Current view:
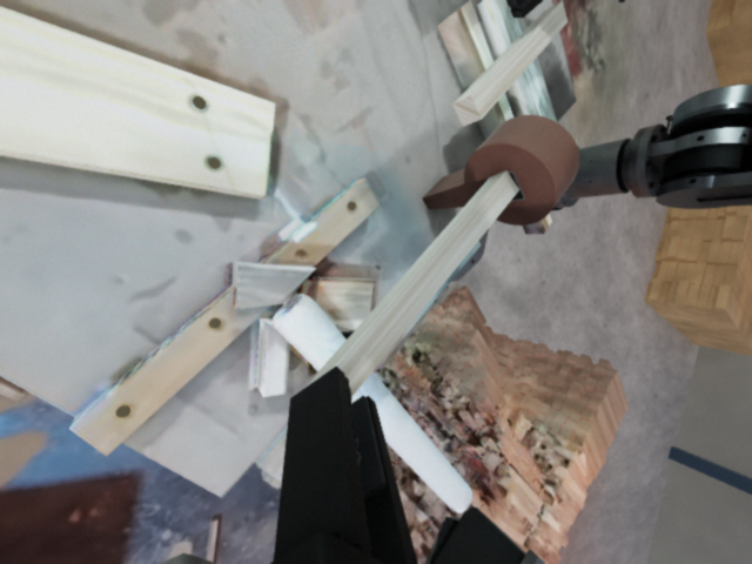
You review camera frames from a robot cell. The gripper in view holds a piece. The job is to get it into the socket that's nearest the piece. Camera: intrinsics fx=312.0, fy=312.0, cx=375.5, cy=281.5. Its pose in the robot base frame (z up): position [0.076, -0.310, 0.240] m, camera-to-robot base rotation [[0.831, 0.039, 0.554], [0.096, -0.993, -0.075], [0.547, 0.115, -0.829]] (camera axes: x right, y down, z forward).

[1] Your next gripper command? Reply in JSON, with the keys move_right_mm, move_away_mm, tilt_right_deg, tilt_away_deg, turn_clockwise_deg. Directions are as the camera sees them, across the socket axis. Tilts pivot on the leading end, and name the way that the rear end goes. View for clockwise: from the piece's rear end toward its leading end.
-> {"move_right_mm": 3.0, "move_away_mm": 2.6, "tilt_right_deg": 0, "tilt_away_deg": 0, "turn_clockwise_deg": 10}

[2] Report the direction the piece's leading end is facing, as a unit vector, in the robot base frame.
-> [0.68, 0.73, 0.00]

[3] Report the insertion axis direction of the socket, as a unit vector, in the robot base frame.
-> [0.68, 0.73, 0.00]

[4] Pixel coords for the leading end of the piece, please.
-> (504, 183)

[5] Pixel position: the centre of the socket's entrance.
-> (505, 188)

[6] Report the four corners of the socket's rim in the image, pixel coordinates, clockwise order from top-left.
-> (488, 178), (512, 172), (523, 198), (499, 202)

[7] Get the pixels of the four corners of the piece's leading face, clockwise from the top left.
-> (489, 177), (506, 169), (520, 190), (501, 196)

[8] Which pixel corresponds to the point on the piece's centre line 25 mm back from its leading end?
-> (486, 204)

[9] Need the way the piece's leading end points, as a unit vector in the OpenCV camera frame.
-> [0.64, -0.70, 0.33]

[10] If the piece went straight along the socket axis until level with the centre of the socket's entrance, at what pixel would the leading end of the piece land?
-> (504, 183)

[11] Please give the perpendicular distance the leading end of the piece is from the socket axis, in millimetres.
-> 4 mm
